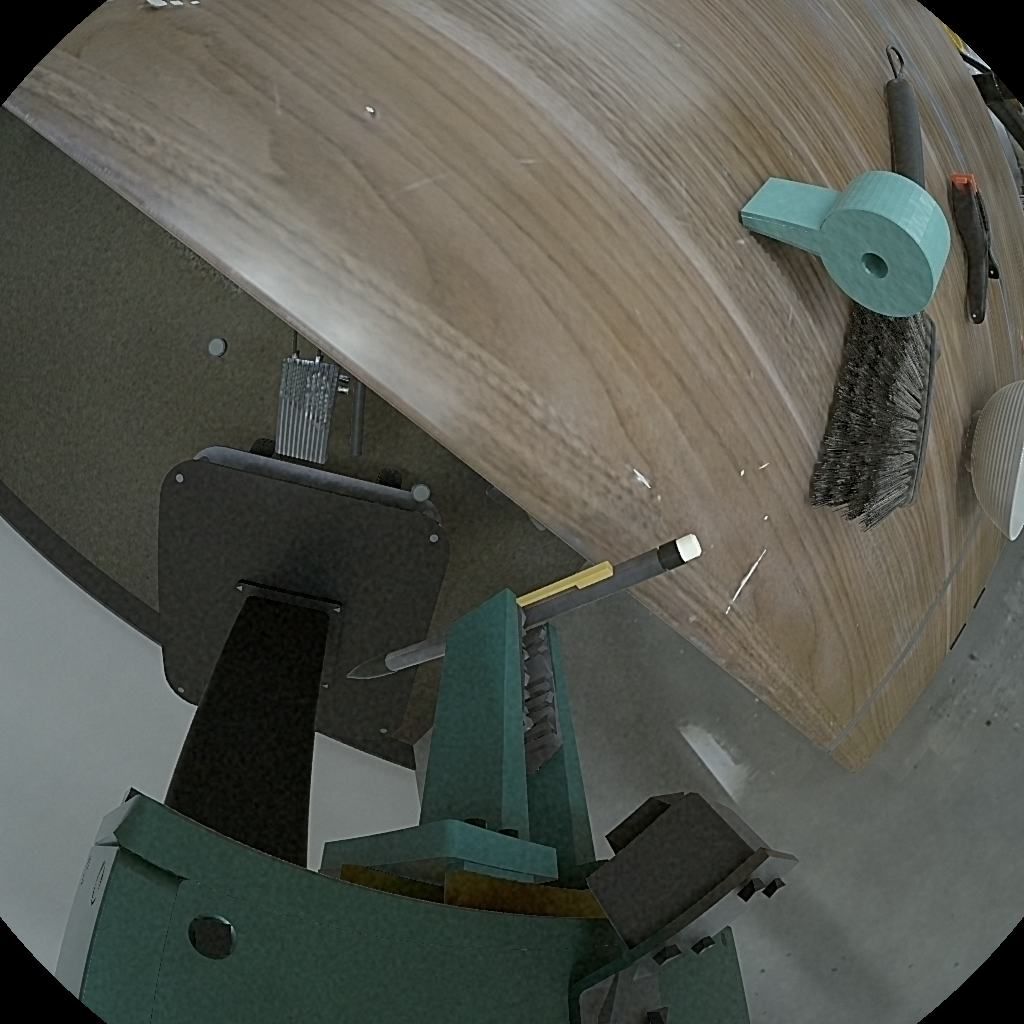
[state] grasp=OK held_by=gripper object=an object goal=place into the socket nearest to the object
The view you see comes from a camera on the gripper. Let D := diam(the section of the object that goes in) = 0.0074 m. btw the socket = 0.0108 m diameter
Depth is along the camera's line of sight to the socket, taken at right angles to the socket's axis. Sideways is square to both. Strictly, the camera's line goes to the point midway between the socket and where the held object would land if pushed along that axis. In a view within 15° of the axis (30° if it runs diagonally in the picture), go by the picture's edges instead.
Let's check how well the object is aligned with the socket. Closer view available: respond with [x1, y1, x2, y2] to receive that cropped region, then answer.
[500, 220, 1010, 730]
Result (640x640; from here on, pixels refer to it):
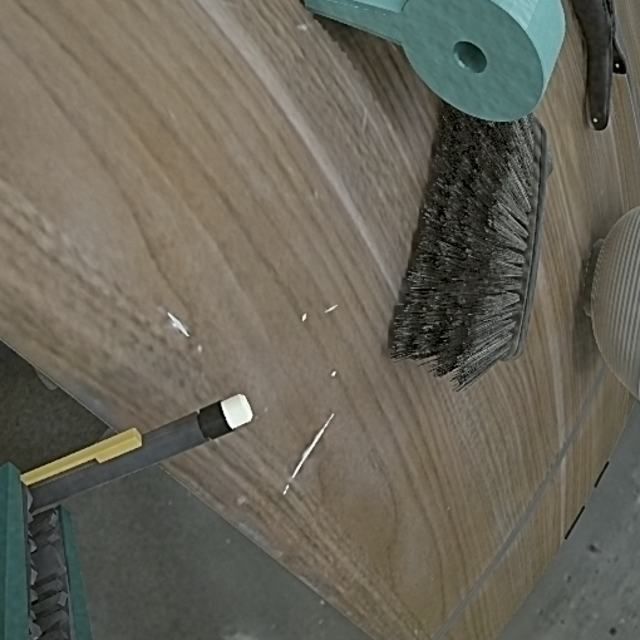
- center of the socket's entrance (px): (469, 57)
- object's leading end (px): (248, 405)
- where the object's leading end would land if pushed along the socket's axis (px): (473, 65)
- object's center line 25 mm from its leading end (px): (146, 450)
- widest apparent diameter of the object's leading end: 29 px
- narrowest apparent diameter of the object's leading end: 3 px
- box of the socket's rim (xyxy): [452, 41, 487, 73]
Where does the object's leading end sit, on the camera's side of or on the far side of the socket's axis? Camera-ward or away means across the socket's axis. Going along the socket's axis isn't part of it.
far side
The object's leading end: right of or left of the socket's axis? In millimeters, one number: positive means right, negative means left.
2
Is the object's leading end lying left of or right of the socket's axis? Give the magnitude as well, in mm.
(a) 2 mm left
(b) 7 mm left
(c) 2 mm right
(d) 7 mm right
c
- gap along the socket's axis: 117 mm
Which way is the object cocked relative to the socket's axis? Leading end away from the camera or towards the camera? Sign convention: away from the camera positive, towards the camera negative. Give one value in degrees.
-15
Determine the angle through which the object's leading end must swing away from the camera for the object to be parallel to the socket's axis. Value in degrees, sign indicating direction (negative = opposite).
15
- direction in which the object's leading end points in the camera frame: [0.79, -0.42, -0.44]
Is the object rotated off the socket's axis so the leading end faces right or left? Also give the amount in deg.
27 degrees right
